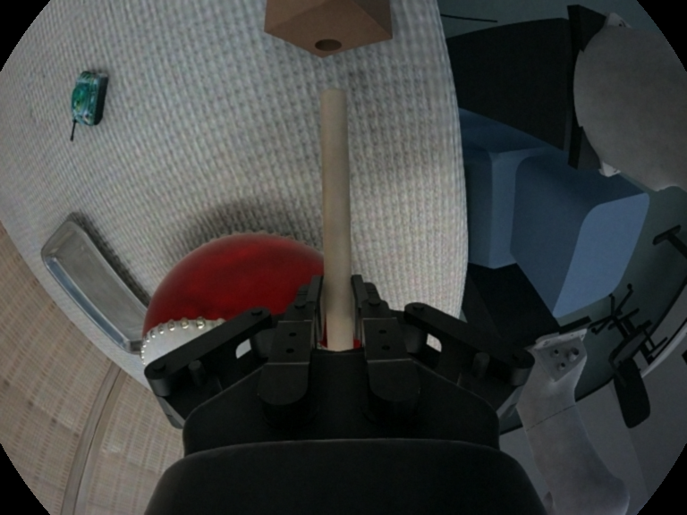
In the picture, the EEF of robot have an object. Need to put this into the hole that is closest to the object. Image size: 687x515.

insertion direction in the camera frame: [-0.02, -0.96, -0.27]
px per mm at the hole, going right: 1.6
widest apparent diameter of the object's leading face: 25 px
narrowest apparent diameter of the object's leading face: 11 px
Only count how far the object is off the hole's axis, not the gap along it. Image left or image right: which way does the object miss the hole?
Image right
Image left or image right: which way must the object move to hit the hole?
Image left
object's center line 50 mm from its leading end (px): (335,170)
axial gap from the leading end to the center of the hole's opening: 34.6 mm
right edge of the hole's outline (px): (341,45)
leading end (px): (333,92)
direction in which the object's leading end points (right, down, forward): [-0.03, -0.99, -0.12]
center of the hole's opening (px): (328,45)
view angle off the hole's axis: 61°
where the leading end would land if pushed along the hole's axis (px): (332,44)
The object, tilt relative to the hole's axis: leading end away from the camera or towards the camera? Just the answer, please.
away
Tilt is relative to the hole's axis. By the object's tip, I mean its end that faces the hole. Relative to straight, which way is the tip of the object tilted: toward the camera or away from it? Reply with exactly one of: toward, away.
away
